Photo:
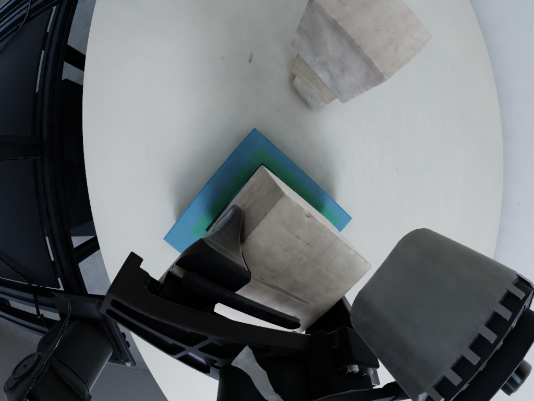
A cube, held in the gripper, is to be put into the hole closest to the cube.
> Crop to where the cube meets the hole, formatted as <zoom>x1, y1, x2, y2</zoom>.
<zoom>170, 130, 390, 350</zoom>
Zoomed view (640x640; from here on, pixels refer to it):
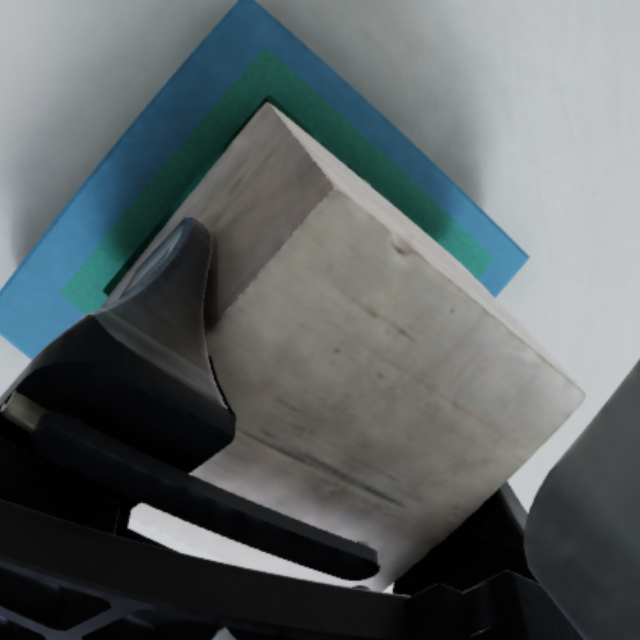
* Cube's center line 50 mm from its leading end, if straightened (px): [305, 344]

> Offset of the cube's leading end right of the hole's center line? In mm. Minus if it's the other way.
-0.4
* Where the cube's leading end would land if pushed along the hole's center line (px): [280, 275]
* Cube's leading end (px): [283, 284]

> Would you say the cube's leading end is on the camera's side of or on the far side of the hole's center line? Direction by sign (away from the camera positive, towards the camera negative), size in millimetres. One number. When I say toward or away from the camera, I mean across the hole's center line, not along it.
-1.0

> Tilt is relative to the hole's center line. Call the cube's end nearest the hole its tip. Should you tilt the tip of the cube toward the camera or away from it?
away
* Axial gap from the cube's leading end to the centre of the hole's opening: 10.0 mm
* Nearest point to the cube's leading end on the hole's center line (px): [286, 287]

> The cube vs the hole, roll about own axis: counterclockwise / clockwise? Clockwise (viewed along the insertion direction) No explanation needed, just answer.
Counterclockwise

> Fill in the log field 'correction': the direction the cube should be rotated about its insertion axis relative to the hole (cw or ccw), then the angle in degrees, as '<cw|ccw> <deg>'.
cw 2.0

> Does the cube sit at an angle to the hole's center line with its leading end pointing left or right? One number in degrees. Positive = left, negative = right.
0.7
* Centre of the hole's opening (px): [282, 278]
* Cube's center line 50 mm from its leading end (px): [318, 374]
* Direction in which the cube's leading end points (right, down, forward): [-0.16, -0.32, 0.93]
